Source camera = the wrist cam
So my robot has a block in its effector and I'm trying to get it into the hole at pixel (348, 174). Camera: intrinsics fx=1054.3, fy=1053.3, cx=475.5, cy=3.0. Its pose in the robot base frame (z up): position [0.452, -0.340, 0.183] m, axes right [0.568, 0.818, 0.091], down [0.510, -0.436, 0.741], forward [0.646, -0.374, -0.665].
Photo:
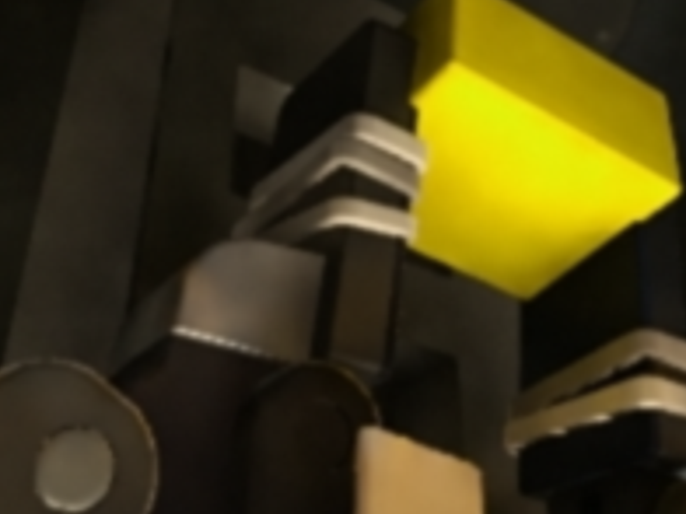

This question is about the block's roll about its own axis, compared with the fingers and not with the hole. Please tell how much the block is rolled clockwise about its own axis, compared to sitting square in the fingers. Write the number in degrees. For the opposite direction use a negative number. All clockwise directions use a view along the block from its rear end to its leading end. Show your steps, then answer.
Across its leading end, its midline runs from (313, 150) to (527, 253)
Square in the fingers, that would run from (312, 159) to (526, 244)
So it's rolled about 5° clockwise
=> +5

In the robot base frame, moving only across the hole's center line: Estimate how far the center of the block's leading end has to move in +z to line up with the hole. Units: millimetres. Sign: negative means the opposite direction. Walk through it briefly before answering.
Move down in the image ≈ -8.8 mm, along [0.67, 0.13, 0.73]
Move away from the camera ≈ 8.2 mm, along [0.72, 0.13, -0.68]
z: -8.8 × 0.73 + 8.2 × -0.68 = -12.0 mm
=> -12.0

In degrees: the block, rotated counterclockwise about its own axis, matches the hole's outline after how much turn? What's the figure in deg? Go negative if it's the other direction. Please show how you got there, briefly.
Across its leading end, its midline runs from (313, 150) to (527, 253)
Matched to the hole, that would run from (312, 166) to (525, 237)
So it's rolled about 8° clockwise
=> +8

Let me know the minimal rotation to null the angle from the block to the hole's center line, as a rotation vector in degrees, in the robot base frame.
[2, 0, -6]

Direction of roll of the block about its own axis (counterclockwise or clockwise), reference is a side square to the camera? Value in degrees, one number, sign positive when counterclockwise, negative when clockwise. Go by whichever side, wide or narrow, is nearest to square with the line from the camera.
+36

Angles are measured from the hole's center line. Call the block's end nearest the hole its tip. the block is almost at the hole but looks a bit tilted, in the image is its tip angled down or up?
its tip is angled down.

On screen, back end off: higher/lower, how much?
Higher, 6°

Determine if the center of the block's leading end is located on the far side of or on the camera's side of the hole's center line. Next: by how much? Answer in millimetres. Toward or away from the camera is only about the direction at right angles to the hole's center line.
camera's side, 8.2 mm

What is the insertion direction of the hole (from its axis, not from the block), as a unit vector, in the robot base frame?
[0.19, -0.98, 0.00]

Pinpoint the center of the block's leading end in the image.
(425, 204)

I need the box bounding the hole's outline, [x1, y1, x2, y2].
[227, 63, 452, 280]

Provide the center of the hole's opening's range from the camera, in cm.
14.9 cm

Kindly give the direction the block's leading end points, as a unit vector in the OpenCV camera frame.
[-0.61, 0.59, 0.53]

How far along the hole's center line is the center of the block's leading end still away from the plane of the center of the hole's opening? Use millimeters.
14.7 mm

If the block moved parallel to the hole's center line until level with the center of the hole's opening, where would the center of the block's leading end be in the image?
(349, 252)
